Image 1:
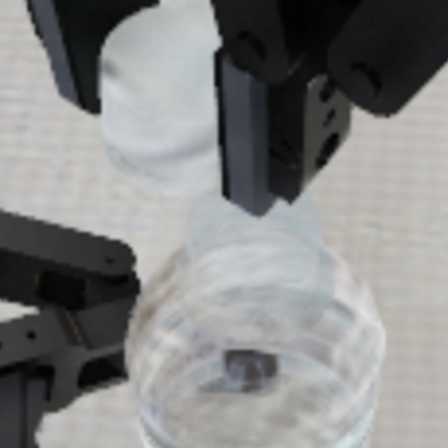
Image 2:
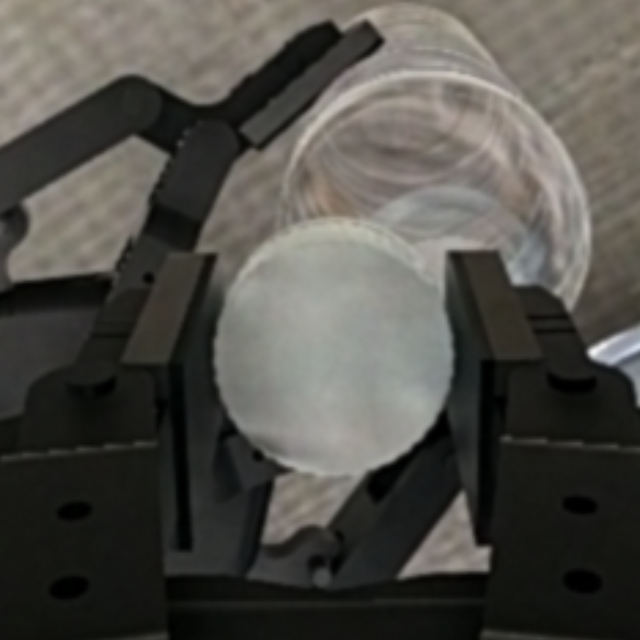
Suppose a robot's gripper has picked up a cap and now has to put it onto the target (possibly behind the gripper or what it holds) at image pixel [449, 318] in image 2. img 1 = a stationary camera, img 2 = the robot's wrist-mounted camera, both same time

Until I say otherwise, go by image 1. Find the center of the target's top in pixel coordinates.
(254, 222)
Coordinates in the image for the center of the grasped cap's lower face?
(187, 134)
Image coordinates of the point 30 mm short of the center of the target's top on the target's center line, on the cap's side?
(253, 104)
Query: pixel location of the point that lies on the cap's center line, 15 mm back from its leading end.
(189, 64)
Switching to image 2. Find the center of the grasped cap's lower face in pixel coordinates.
(334, 329)
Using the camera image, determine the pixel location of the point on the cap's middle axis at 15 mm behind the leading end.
(332, 357)
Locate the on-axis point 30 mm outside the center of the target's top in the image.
(468, 404)
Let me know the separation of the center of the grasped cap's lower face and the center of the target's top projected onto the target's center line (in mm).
10 mm
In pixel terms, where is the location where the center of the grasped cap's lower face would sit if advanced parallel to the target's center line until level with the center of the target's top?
(336, 304)
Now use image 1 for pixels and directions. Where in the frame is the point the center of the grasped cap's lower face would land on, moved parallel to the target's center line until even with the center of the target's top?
(190, 172)
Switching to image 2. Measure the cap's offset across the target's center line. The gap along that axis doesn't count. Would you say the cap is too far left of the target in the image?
Yes
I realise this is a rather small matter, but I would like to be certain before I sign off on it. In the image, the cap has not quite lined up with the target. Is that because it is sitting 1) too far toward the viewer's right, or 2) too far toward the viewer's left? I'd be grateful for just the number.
2
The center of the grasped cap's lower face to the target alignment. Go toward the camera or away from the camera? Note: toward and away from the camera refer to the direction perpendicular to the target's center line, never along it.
Away
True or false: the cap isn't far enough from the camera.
True
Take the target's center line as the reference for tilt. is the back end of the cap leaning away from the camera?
no
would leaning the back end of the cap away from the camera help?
yes
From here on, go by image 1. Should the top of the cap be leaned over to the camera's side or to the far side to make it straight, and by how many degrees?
To the camera's side, 6 degrees.
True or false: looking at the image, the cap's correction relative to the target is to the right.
True
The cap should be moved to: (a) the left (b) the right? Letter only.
b
